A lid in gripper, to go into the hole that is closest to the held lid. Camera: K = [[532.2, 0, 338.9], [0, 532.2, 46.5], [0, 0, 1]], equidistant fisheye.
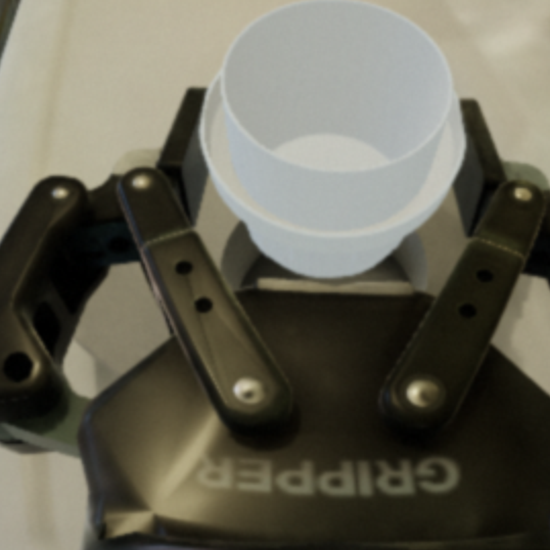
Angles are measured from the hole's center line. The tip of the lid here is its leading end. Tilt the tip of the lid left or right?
Right
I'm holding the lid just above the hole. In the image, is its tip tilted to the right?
No
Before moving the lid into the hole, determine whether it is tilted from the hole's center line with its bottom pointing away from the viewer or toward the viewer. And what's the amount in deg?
away, 5°
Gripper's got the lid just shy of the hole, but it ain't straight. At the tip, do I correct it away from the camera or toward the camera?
Toward
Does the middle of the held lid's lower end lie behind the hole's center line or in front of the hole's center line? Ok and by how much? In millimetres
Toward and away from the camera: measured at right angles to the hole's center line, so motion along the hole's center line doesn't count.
behind, 22.9 mm
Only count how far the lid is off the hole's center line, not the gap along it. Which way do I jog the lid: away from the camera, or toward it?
toward
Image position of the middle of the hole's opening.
(323, 266)
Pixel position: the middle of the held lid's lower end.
(326, 200)
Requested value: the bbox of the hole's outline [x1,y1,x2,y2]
[220, 183, 426, 364]
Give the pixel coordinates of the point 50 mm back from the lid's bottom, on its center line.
(334, 109)
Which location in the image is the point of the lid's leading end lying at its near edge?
(330, 279)
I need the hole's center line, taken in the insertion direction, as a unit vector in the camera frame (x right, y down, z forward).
[0.00, 0.77, 0.64]
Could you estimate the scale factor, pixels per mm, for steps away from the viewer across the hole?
2.7
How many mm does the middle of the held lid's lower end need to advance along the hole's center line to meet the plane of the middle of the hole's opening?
4.8 mm
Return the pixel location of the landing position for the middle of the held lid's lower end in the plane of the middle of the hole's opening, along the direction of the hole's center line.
(326, 208)
